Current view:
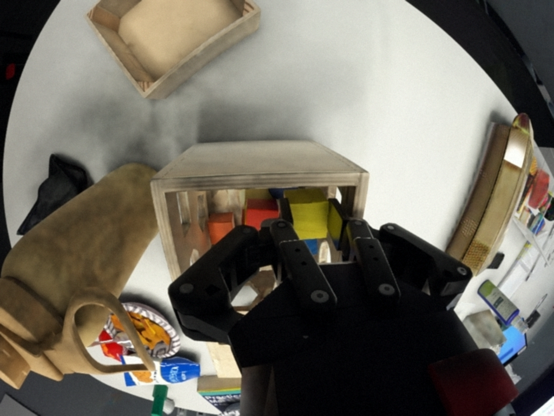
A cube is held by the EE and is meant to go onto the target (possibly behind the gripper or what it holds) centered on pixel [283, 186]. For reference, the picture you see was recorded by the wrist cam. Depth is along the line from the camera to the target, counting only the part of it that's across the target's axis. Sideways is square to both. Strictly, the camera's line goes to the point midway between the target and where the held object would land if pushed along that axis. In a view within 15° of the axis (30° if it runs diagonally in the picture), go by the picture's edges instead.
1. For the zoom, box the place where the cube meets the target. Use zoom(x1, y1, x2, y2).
zoom(240, 140, 340, 240)
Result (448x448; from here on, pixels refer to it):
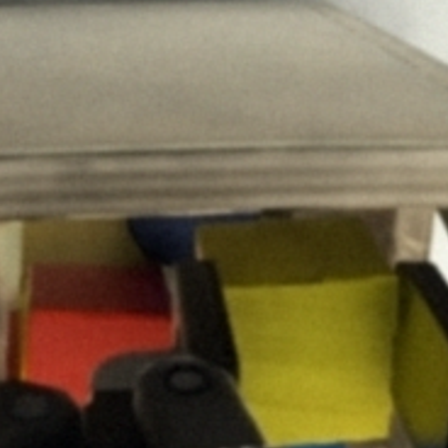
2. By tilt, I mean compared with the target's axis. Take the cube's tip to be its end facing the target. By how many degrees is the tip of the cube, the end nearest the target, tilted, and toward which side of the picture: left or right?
4.1° to the right
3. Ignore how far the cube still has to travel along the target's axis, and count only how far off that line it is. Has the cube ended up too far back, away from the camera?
Yes
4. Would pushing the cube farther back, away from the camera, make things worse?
Yes
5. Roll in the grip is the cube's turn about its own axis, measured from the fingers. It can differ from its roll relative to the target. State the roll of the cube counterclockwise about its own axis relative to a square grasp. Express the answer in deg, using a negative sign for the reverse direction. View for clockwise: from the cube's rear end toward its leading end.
3.6
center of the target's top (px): (194, 208)
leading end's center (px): (279, 294)
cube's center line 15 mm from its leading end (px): (291, 331)
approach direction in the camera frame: [-0.11, -0.40, 0.91]
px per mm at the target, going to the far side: 4.5
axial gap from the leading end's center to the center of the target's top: 3.8 cm
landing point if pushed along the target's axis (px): (241, 224)
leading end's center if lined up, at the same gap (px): (223, 277)
